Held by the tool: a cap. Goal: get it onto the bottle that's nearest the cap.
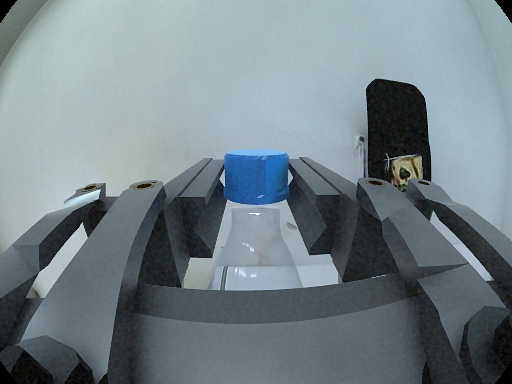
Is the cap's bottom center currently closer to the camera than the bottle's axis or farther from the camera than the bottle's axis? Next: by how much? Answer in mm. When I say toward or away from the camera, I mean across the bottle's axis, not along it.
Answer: Can't tell exactly from this view: probably between 11 mm closer and 0 mm. I'd look again from closer, or from another side.
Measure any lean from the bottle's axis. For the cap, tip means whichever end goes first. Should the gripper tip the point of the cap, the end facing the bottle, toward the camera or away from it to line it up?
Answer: Toward the camera
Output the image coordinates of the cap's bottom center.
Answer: (256, 193)
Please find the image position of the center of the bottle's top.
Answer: (255, 208)
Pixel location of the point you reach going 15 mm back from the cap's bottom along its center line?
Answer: (256, 163)
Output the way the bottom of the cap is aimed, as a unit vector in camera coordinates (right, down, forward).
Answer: [0.00, 0.95, 0.30]
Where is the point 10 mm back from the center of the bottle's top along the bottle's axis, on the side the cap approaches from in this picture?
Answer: (255, 189)
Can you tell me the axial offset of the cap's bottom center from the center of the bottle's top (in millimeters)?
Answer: 9
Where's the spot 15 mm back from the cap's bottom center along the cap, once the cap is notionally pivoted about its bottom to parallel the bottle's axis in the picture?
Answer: (256, 163)
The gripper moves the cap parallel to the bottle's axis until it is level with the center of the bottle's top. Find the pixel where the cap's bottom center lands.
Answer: (256, 210)
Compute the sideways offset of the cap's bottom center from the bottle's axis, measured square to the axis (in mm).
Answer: 5
